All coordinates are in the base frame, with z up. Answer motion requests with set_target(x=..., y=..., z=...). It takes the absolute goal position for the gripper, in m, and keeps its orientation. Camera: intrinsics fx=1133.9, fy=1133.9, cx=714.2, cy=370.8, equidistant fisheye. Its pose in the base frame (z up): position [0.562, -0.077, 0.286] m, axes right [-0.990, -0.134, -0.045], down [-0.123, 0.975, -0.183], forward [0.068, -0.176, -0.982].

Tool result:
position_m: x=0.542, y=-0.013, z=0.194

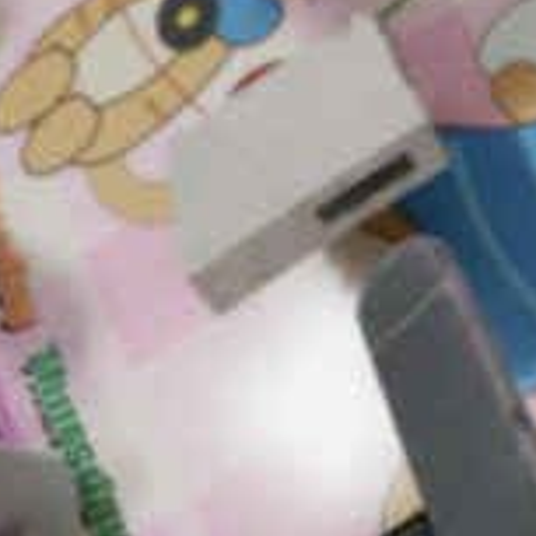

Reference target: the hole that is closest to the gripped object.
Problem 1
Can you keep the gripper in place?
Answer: set_target(x=0.542, y=-0.013, z=0.194)

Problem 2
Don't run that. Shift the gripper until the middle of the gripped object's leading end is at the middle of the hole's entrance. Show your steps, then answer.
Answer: Now at x=0.542, y=-0.013, z=0.194
Move by x=0.011, y=-0.014, z=-0.007
x: 0.542 + 0.011 = 0.553
y: -0.013 - 0.014 = -0.027
z: 0.194 - 0.007 = 0.187
Answer: set_target(x=0.553, y=-0.027, z=0.187)
